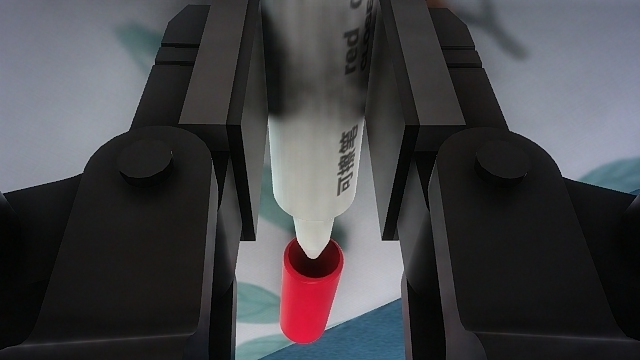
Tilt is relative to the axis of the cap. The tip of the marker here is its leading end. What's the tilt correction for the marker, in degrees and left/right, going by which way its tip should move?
4° left
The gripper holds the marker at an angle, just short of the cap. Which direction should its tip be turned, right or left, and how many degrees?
Left, 4 degrees
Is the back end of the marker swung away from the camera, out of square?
No
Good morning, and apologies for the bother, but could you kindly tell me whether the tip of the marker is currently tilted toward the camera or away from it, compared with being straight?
Away
